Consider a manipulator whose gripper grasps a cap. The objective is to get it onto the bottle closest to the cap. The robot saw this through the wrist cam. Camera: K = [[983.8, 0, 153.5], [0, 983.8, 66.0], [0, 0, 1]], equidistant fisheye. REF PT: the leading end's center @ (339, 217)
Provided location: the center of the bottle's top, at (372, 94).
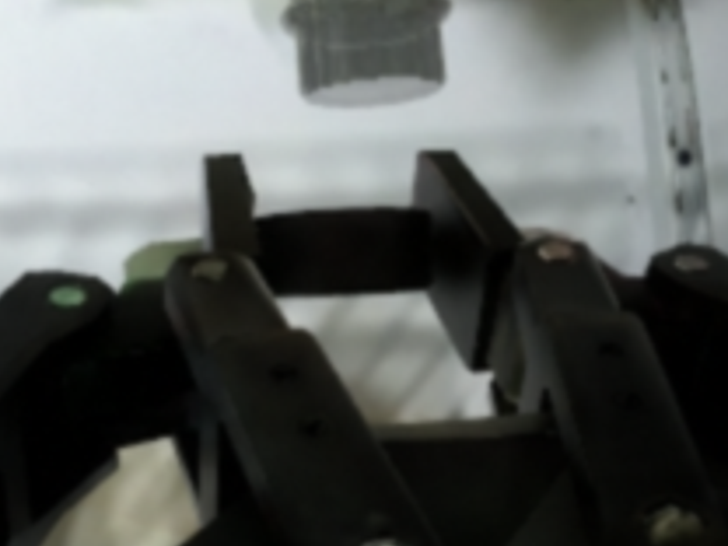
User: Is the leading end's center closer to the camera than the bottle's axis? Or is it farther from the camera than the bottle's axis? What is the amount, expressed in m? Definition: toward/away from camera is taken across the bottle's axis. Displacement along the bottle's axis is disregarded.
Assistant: Unclear from this view: somewhere between 0.001 m closer and 0.011 m farther. A closer look or another angle would help.

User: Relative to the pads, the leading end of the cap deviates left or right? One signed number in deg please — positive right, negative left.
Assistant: 0

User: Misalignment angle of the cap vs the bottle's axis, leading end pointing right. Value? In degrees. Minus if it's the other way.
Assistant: 1

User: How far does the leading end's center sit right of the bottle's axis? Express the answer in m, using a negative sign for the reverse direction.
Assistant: -0.007

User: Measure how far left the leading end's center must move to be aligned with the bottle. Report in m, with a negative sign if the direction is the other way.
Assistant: -0.007

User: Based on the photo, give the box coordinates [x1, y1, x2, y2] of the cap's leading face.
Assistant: [248, 206, 430, 226]

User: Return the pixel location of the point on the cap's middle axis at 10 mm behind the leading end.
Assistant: (342, 278)

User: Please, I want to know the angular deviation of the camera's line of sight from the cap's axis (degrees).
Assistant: 84

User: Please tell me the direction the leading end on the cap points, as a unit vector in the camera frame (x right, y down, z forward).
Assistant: [-0.01, -0.97, 0.25]

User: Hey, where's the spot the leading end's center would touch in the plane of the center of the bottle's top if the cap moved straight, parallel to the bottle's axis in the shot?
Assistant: (333, 99)

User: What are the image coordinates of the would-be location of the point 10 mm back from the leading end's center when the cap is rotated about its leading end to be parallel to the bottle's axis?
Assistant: (342, 278)

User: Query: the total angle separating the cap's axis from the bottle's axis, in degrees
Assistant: 1
